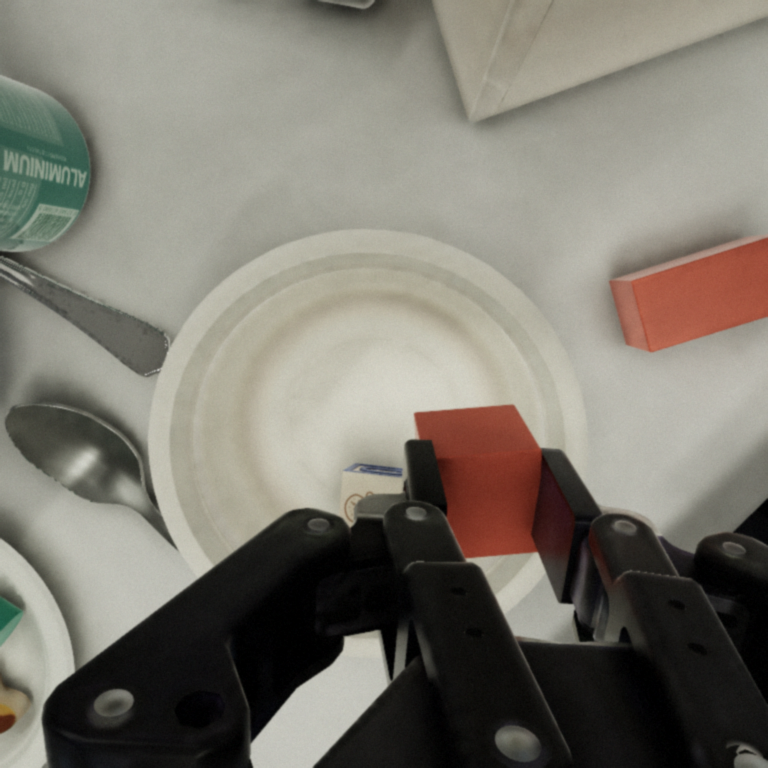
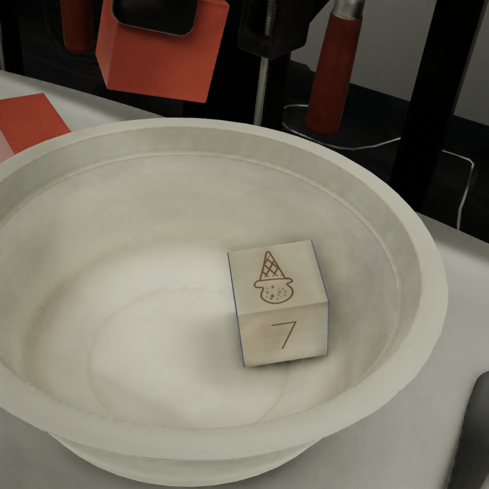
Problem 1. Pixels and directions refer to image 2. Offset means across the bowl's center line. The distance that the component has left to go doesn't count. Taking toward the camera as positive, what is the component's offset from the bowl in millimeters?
-30.1 mm

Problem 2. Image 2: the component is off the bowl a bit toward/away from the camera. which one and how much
away, 30.1 mm

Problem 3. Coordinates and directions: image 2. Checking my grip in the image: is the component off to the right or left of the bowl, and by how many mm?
Left, 15.0 mm

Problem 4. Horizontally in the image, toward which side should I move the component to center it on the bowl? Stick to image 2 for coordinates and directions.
The right.

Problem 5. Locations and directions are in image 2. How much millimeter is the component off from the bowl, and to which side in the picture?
15.0 mm to the left

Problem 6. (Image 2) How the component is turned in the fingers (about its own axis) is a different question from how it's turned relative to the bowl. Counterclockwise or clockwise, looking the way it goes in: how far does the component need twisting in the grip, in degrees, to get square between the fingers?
clockwise, 8 degrees

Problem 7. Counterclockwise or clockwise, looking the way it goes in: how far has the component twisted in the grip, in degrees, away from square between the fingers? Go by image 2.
counterclockwise, 8 degrees

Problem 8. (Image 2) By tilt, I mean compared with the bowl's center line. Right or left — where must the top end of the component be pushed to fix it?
It must be pushed to the left.

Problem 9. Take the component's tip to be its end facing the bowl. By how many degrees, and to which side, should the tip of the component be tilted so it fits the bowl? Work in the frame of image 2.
11° to the right

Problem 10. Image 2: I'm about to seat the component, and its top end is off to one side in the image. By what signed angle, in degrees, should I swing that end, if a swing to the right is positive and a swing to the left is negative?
-11°

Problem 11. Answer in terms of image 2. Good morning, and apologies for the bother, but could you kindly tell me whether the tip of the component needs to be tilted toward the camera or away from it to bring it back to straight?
Away

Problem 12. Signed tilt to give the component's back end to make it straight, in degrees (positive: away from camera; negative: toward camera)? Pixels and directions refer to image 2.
-7°

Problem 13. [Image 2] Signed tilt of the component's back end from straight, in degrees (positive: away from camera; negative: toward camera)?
+7°
